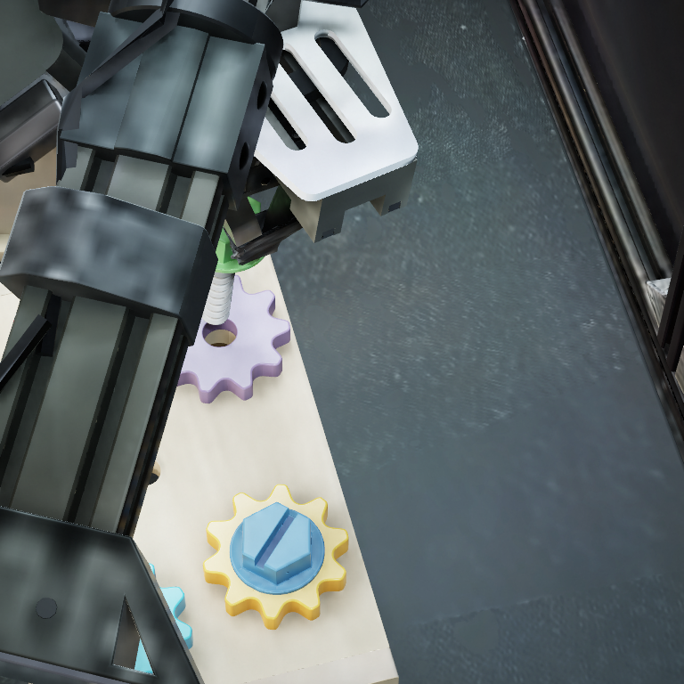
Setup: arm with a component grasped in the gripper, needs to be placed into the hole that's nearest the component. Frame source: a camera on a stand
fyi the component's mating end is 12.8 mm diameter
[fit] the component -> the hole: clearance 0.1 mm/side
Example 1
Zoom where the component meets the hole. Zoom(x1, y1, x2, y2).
zoom(120, 210, 280, 370)
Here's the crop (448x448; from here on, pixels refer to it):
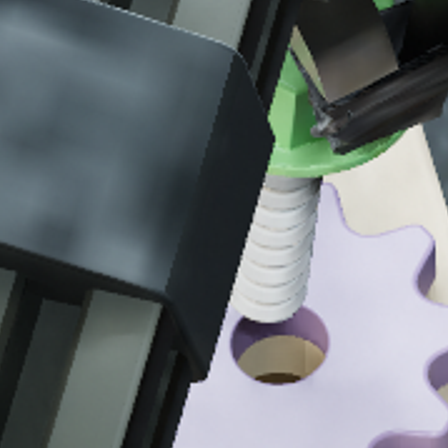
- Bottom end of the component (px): [262, 292]
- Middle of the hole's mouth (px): [279, 342]
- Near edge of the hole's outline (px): [283, 384]
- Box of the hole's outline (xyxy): [231, 302, 328, 383]
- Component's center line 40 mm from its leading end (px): [285, 103]
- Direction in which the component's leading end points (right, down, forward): [-0.12, 0.60, 0.79]
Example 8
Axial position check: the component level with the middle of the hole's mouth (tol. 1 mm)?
No
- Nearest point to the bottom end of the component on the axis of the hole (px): [277, 314]
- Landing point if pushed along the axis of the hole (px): [264, 320]
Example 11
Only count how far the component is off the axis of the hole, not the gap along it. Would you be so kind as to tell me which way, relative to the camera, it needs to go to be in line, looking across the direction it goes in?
Toward the camera
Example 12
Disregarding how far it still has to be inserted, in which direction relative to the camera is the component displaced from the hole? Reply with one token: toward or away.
away
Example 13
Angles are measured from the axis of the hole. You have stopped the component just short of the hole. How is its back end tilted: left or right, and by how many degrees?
Right, 7°
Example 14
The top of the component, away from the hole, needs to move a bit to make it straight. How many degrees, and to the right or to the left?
7° to the left
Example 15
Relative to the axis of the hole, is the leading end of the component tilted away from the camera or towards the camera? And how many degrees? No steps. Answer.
Towards, 4 degrees
